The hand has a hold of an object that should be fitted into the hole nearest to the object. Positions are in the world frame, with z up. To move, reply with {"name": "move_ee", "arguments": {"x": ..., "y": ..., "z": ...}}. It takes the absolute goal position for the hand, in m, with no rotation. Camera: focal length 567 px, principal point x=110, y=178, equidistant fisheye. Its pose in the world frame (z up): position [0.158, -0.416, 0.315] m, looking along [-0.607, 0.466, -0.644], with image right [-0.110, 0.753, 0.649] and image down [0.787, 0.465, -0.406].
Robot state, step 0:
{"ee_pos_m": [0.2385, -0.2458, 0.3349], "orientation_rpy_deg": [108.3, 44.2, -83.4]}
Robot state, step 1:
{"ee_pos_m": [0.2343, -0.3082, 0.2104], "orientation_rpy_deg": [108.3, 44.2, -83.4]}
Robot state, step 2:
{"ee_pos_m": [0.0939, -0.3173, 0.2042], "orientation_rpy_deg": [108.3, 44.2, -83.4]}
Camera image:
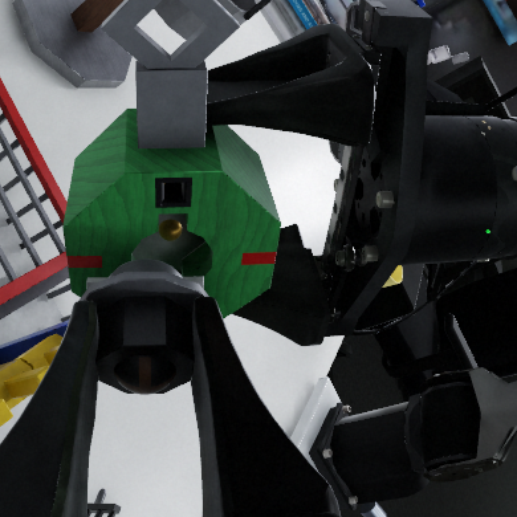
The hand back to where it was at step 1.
{"name": "move_ee", "arguments": {"x": 0.2343, "y": -0.3082, "z": 0.2104}}

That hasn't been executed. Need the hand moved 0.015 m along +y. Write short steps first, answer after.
Now at [0.0939, -0.3173, 0.2042]
Move by [0.0000, 0.0150, 0.0000]
x: 0.0939 + 0.0000 = 0.0939
y: -0.3173 + 0.0150 = -0.3023
z: 0.2042 + 0.0000 = 0.2042
=> {"name": "move_ee", "arguments": {"x": 0.0939, "y": -0.3023, "z": 0.2042}}
